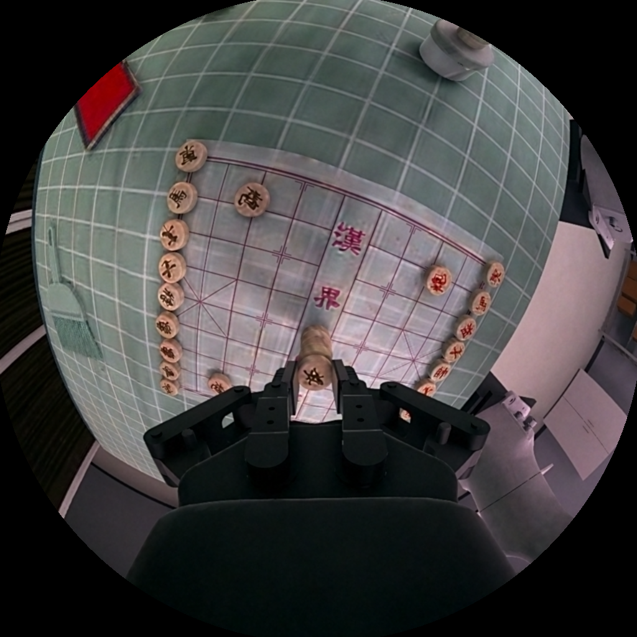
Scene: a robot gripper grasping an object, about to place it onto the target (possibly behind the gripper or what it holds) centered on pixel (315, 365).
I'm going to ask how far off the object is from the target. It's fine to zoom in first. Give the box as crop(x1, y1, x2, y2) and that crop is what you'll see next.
crop(270, 320, 370, 420)
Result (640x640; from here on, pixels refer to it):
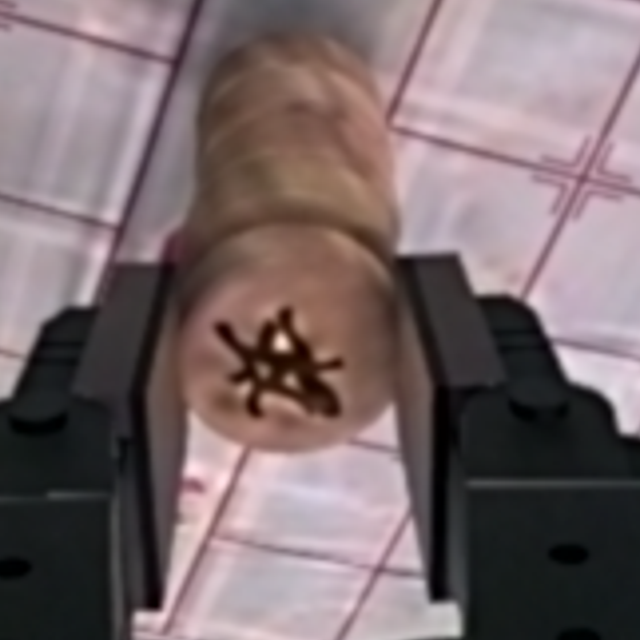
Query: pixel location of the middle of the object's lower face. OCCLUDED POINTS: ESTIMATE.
[288, 317]
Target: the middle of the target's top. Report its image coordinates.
[288, 290]
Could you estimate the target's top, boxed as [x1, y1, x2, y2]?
[177, 198, 399, 373]
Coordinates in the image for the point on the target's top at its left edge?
[176, 292]
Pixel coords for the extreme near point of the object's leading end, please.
[286, 218]
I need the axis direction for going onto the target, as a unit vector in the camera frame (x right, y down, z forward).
[-0.03, -0.43, 0.90]
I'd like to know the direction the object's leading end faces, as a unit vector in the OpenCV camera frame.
[-0.03, -0.31, 0.95]
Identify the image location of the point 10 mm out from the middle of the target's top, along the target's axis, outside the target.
[289, 347]
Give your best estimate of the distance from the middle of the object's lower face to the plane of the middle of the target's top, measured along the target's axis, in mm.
2.1 mm
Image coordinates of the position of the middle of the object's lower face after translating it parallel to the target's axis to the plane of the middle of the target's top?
[288, 305]
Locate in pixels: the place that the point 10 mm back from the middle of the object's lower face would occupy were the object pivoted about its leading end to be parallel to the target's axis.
[290, 376]
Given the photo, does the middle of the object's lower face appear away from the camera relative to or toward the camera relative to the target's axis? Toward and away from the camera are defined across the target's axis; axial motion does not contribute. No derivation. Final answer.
away
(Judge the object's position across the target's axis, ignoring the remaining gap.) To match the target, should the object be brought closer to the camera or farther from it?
Closer
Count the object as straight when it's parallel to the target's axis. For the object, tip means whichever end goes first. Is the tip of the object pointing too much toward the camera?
No
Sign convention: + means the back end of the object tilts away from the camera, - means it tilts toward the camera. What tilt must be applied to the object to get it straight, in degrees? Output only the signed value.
+7.5
